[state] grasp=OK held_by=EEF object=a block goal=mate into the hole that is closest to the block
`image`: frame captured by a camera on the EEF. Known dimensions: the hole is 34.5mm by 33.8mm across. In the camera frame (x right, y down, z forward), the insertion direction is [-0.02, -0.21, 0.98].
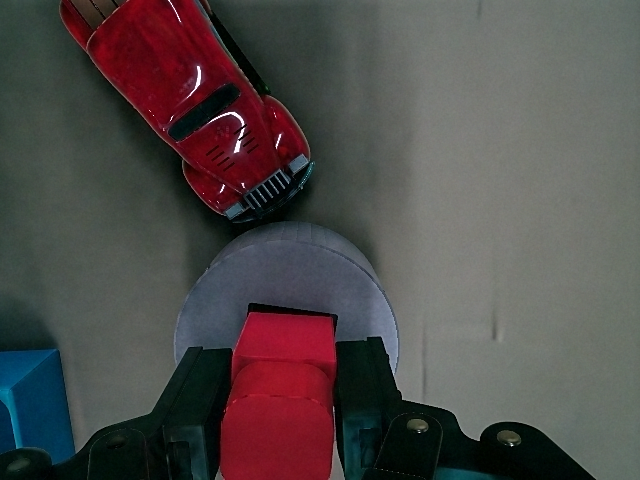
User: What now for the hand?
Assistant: Roll the block 5 degrees clockwise, as seen from its back end. Then push it straight in.
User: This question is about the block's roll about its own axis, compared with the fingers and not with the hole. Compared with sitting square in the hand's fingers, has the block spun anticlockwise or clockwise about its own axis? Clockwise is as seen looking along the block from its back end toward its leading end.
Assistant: clockwise
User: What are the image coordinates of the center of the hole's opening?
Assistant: [287, 351]
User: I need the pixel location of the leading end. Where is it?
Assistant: [288, 354]
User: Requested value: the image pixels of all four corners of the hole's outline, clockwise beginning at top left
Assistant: [248, 302], [338, 314], [324, 397], [237, 386]
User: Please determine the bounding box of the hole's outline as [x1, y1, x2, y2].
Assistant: [237, 302, 338, 397]
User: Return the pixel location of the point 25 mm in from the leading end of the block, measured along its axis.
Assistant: [284, 386]
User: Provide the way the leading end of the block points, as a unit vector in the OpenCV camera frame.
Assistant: [-0.01, -0.18, 0.98]
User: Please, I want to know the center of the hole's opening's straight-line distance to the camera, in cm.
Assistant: 19.2 cm
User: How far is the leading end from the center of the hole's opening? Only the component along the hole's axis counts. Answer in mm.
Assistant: 2.4 mm
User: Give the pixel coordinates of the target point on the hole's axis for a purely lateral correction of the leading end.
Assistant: [287, 353]
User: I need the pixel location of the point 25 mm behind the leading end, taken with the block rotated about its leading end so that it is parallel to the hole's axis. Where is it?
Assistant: [285, 387]
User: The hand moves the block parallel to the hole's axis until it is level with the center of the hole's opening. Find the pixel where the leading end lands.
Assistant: [288, 351]
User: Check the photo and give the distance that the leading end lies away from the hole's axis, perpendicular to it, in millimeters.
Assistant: 0.6
